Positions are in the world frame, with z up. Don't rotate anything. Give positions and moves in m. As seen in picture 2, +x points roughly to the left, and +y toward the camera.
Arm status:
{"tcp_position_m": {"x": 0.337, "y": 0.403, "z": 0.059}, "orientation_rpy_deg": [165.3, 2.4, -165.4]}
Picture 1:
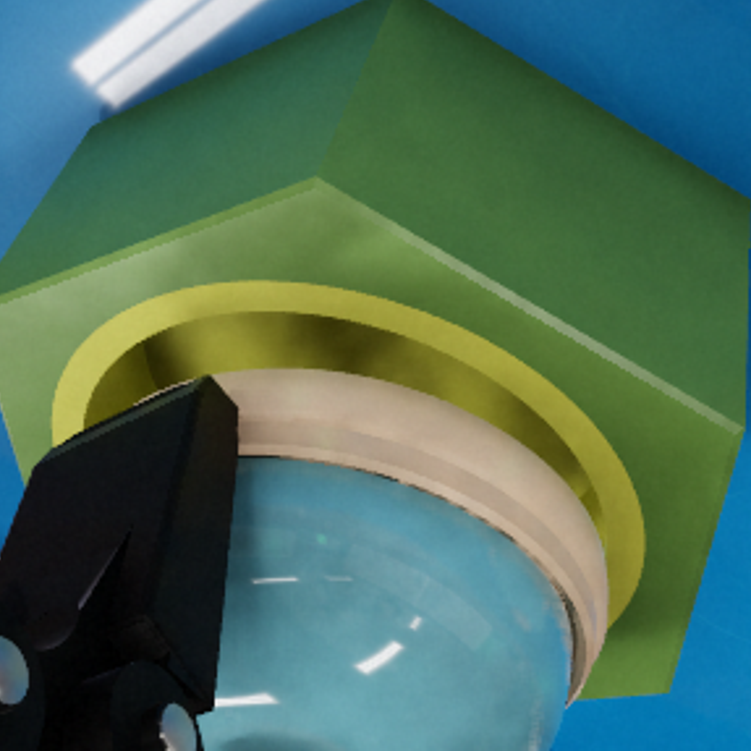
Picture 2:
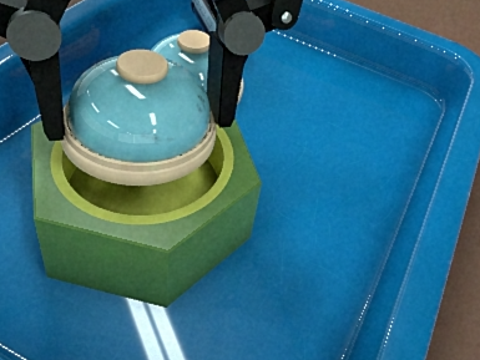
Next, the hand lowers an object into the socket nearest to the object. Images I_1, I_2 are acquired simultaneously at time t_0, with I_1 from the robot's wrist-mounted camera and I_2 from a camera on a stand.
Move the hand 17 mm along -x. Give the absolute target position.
{"x": 0.320, "y": 0.403, "z": 0.059}
